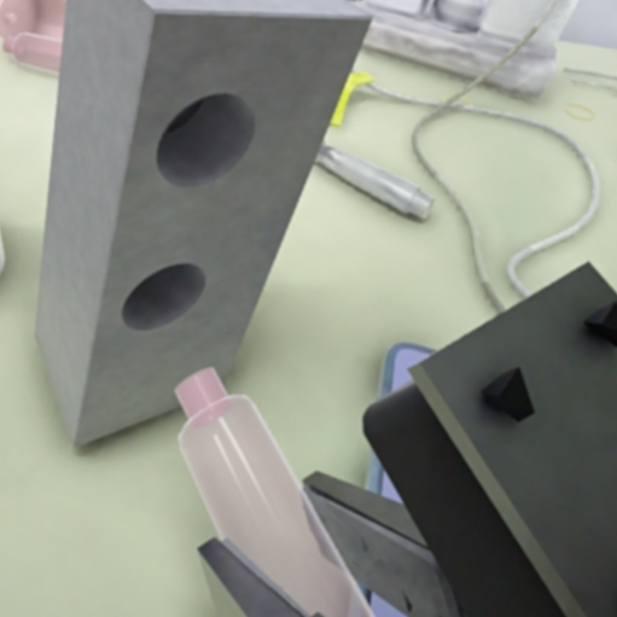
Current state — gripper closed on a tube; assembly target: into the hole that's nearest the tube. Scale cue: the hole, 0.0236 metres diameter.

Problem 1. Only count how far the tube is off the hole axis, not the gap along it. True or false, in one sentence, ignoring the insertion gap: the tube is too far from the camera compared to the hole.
True, it is too far from the camera.
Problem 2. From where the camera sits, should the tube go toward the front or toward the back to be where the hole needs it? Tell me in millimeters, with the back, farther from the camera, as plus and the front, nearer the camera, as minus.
-11.2 mm
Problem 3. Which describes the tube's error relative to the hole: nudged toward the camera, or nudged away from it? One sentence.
It's nudged away from the camera.
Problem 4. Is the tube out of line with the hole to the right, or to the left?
left
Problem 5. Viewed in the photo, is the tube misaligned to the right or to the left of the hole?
Left
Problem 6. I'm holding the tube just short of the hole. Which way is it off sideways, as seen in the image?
Left.
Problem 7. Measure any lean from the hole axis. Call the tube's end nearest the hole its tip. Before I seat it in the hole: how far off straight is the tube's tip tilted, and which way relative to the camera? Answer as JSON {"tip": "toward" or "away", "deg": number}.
{"tip": "toward", "deg": 12}
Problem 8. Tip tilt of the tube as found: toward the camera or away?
As found, the tip is tilted 12° toward the camera.
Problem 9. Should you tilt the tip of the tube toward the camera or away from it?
away
